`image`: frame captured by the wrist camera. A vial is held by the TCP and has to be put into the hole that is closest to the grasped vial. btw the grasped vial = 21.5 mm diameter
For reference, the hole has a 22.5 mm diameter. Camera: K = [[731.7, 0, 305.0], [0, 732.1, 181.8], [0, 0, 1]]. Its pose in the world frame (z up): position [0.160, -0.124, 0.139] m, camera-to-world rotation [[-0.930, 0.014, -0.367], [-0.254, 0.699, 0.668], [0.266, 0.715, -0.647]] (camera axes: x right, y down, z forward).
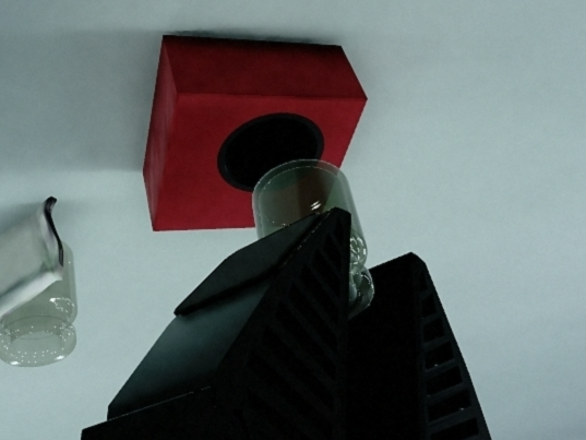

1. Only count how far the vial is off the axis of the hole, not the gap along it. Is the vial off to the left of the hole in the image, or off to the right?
It's off to the right.
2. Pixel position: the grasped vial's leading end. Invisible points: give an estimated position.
(300, 193)
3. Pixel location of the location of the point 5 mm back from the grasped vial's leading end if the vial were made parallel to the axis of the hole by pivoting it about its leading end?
(306, 210)
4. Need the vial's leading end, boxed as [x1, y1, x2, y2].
[251, 157, 348, 226]
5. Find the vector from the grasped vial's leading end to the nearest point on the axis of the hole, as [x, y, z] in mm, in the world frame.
[1.8, 3.7, 0.0]
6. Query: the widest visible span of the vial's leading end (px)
98 px
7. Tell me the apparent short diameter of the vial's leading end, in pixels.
67 px
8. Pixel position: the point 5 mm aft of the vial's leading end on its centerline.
(304, 210)
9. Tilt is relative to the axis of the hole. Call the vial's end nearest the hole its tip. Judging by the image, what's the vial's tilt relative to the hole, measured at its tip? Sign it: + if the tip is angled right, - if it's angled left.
6°
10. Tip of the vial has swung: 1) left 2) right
2
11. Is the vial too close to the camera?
Yes.
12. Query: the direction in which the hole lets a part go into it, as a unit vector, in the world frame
[0.00, 0.00, -1.00]
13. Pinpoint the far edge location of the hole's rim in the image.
(282, 184)
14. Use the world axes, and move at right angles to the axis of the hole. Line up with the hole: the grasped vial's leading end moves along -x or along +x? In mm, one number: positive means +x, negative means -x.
1.8
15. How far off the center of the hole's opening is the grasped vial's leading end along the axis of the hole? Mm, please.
16.3 mm
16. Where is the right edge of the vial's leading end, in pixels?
(348, 180)
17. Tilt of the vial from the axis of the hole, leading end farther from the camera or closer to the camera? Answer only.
Farther
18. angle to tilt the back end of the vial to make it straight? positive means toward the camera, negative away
-4°
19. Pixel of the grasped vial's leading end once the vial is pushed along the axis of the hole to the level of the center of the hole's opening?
(282, 143)
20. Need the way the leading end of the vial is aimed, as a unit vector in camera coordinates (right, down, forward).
[-0.16, -0.70, 0.69]
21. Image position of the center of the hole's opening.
(271, 154)
